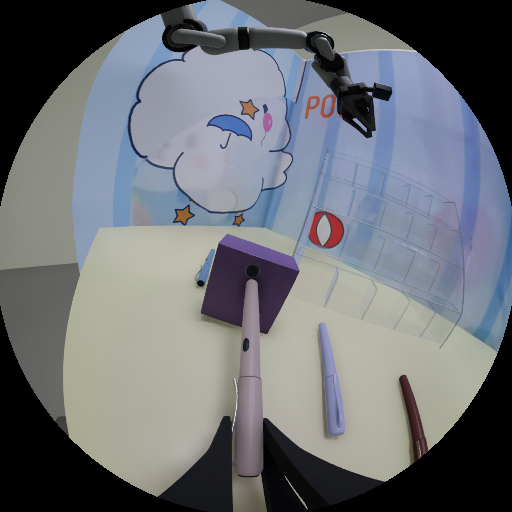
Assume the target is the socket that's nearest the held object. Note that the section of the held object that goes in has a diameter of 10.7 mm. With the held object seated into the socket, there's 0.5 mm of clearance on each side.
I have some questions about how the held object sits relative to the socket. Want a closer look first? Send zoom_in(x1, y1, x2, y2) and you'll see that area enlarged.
zoom_in(190, 230, 290, 330)
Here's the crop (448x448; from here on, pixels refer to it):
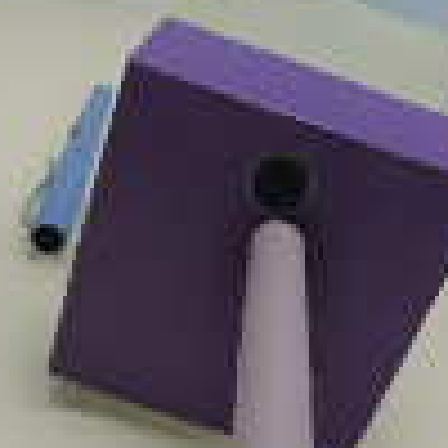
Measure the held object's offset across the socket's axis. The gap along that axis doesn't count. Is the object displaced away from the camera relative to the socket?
Yes
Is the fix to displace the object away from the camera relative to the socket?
No
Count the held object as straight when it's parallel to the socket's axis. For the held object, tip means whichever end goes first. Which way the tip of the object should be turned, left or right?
It should be turned to the right.
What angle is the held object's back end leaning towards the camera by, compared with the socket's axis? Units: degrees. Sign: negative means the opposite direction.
-12
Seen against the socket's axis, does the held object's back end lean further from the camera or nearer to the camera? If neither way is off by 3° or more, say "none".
Further
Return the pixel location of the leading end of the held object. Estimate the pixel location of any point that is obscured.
[277, 235]
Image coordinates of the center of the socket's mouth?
[280, 184]
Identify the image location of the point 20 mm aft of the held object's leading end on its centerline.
[275, 309]
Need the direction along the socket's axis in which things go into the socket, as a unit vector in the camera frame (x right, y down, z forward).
[0.05, -0.33, 0.94]
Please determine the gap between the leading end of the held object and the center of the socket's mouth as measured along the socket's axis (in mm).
3.1
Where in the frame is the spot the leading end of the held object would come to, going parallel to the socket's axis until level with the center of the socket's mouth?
[278, 228]
